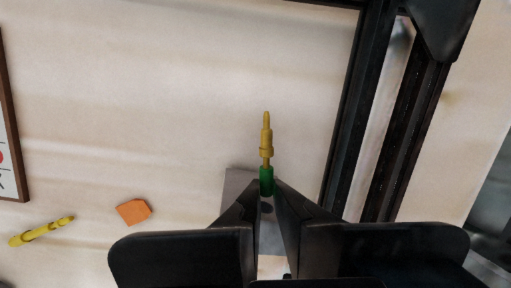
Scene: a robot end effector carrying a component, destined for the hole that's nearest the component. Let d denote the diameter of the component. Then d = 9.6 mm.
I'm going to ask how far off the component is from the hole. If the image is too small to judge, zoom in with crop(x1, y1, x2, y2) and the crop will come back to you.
crop(220, 130, 330, 240)
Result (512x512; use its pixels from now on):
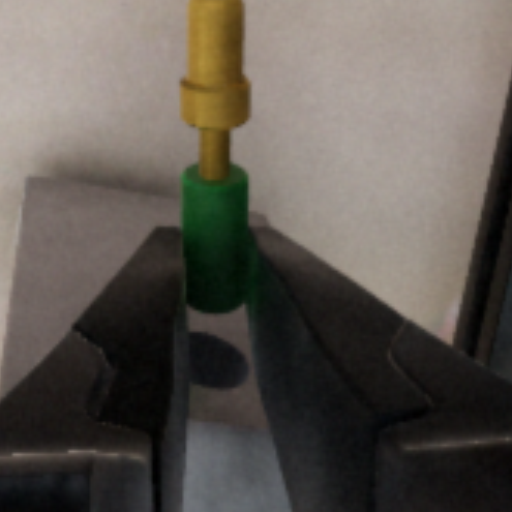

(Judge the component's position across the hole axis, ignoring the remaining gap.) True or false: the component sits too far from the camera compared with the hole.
False

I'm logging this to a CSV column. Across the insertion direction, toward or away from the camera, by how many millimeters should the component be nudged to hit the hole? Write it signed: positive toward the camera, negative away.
-3

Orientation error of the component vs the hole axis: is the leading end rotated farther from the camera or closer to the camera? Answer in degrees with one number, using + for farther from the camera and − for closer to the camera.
6

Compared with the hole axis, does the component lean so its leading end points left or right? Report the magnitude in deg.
Right, 13°

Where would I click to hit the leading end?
(214, 297)

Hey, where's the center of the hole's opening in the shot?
(205, 358)

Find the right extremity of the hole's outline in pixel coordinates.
(249, 373)

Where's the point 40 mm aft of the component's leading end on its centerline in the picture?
(215, 34)

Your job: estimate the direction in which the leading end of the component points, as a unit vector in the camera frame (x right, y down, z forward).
[0.02, 0.96, 0.28]

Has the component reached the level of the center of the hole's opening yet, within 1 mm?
No

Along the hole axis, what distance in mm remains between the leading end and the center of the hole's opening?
12 mm

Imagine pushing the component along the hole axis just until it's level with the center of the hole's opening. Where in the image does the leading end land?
(195, 365)

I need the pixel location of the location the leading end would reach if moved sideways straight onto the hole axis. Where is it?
(224, 291)
